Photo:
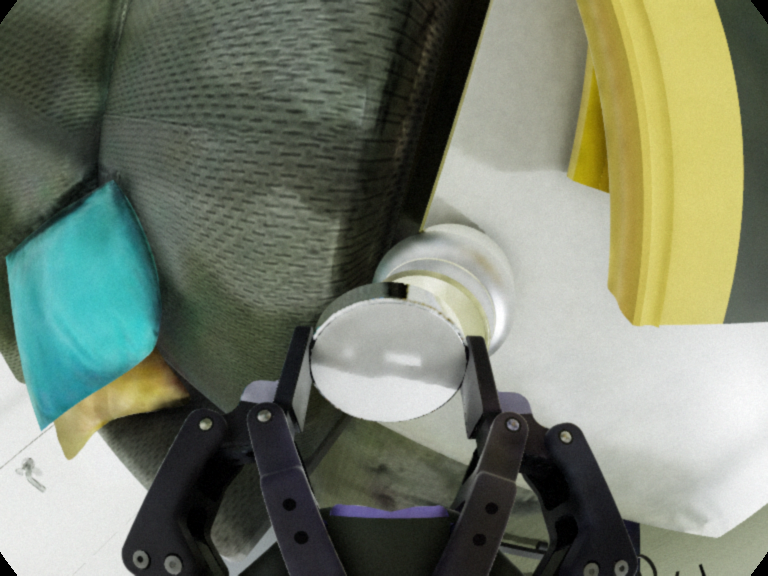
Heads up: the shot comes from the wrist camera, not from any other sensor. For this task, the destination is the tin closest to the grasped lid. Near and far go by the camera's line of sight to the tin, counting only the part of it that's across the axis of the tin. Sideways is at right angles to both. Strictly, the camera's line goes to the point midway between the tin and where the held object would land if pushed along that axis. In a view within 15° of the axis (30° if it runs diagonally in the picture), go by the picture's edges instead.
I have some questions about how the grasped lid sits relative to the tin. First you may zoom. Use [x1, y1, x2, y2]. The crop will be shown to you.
[290, 140, 630, 480]
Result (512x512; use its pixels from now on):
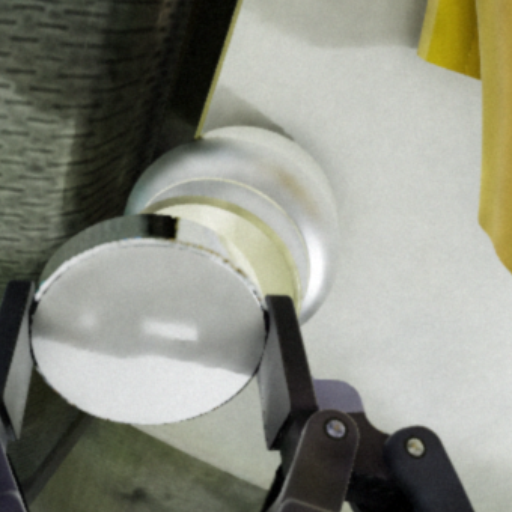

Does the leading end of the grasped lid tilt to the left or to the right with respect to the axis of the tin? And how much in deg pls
22° left

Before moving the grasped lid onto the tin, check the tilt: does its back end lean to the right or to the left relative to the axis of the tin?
Right

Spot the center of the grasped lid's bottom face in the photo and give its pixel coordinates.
(148, 316)

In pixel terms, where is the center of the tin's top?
(202, 290)

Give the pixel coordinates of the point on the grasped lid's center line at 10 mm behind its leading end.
(148, 339)

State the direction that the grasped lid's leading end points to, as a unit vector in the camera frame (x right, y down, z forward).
[0.01, -0.44, 0.90]

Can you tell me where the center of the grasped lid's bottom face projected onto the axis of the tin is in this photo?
(180, 326)

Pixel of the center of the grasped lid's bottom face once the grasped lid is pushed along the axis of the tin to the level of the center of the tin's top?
(173, 282)
